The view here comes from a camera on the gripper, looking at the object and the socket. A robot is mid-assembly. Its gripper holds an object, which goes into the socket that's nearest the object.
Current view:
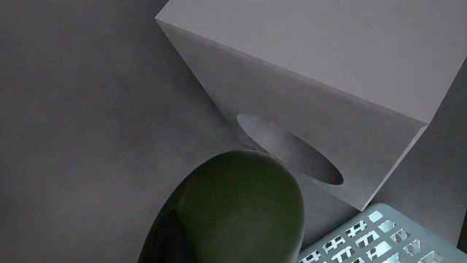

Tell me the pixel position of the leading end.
[276, 159]
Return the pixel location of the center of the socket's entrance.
[286, 150]
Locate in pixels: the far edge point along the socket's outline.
[279, 159]
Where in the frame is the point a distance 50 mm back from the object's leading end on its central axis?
[217, 248]
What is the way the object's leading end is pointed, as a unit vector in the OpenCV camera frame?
[0.56, -0.82, 0.09]
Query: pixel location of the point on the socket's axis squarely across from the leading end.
[277, 163]
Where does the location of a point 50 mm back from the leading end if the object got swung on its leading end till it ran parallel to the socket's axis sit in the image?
[216, 250]
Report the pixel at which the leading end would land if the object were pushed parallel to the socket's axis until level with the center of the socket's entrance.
[285, 145]
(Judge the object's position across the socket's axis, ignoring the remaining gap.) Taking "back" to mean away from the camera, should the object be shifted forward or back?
back
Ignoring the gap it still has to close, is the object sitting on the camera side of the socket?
Yes
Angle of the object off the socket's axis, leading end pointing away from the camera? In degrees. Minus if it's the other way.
-5
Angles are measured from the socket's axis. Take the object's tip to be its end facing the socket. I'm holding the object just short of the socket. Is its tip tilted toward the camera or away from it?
Toward the camera.
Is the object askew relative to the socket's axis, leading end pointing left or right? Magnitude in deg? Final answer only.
0°
